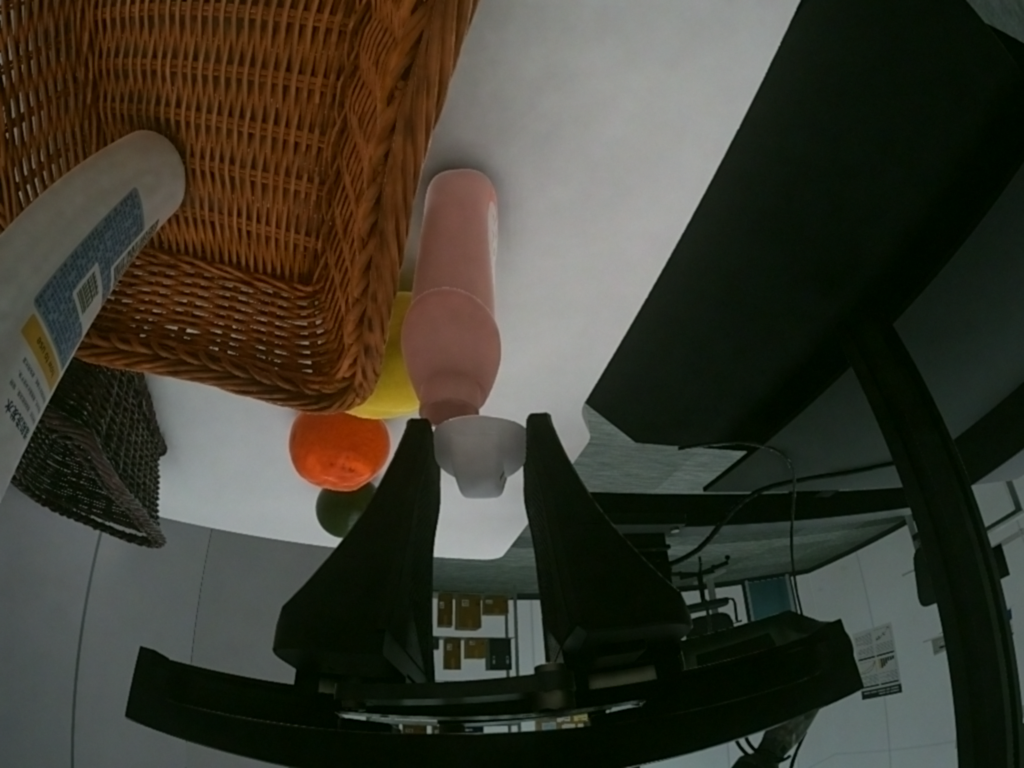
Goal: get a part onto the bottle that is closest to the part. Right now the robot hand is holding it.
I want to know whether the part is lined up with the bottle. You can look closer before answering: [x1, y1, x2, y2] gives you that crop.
[370, 340, 580, 550]
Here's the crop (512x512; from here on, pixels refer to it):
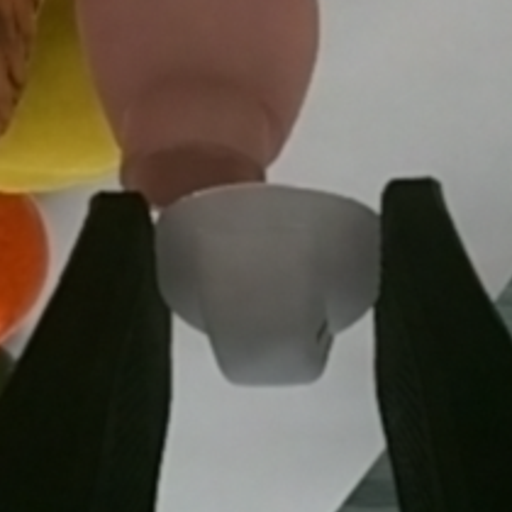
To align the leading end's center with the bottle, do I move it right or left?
left
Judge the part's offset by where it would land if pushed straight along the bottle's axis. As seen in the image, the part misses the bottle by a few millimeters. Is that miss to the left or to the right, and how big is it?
To the right, 9.8 mm
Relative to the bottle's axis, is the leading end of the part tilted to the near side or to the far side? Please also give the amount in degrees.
near side, 8 degrees
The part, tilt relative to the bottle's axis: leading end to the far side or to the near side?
near side
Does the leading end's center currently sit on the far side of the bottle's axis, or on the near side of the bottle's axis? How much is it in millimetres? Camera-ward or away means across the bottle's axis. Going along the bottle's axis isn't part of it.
near side, 3.1 mm
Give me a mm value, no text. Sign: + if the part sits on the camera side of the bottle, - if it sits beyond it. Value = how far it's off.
3.1
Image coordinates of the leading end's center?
x=270, y=227
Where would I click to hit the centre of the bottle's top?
x=192, y=181
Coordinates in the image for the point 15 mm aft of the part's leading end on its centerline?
x=269, y=345
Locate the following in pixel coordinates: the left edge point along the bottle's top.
x=118, y=179
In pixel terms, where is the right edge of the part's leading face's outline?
x=385, y=229
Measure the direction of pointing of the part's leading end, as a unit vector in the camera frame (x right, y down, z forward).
[-0.02, -0.88, 0.47]
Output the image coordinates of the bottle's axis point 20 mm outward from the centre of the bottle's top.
x=185, y=324
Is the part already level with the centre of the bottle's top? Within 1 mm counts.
no
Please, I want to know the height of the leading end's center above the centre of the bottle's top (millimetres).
8.1 mm
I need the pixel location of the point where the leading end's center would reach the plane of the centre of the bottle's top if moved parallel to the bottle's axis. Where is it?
x=270, y=171
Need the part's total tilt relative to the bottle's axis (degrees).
8 degrees
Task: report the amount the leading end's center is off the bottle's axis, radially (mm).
10.3 mm
